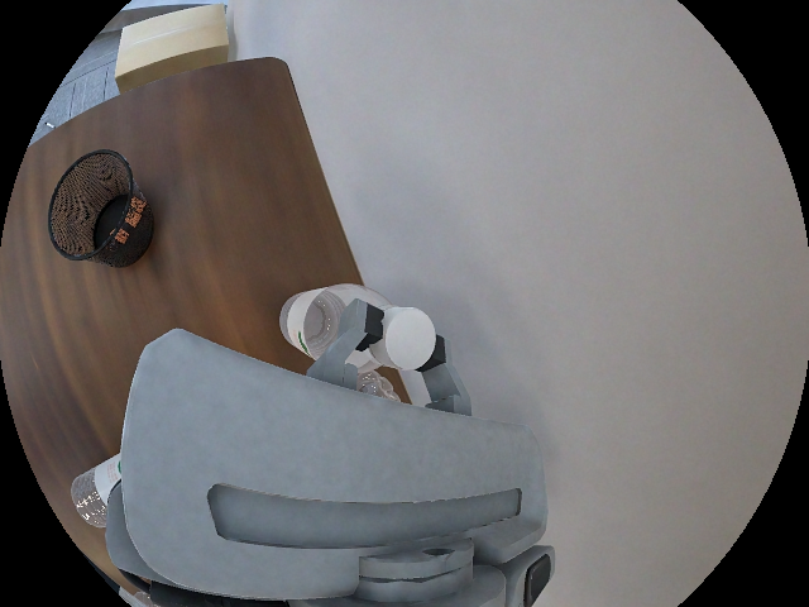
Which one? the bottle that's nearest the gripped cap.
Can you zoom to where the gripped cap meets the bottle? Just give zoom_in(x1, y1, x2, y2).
zoom_in(330, 260, 460, 390)
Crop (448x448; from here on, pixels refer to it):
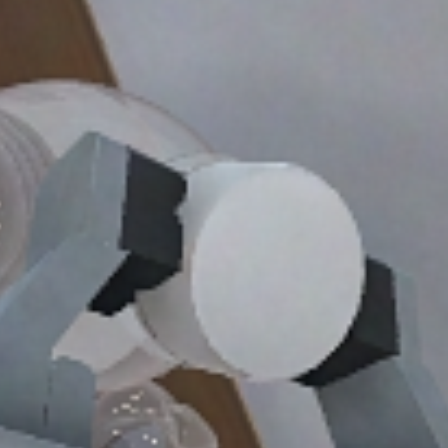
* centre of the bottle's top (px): [208, 261]
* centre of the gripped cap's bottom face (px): [215, 265]
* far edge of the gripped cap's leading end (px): [297, 278]
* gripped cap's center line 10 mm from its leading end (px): [251, 270]
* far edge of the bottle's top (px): [293, 275]
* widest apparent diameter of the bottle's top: 213 px
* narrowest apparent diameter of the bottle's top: 182 px
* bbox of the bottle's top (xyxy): [111, 155, 294, 365]
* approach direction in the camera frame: [-0.55, 0.01, 0.83]
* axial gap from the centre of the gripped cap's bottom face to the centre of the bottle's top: 1.3 mm
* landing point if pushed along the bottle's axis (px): [211, 264]
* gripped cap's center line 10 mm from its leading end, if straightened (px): [251, 271]
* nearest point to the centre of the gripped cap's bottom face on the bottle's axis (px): [212, 262]
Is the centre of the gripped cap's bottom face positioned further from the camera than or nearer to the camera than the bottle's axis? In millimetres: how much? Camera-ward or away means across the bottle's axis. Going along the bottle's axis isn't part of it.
0.7 mm further
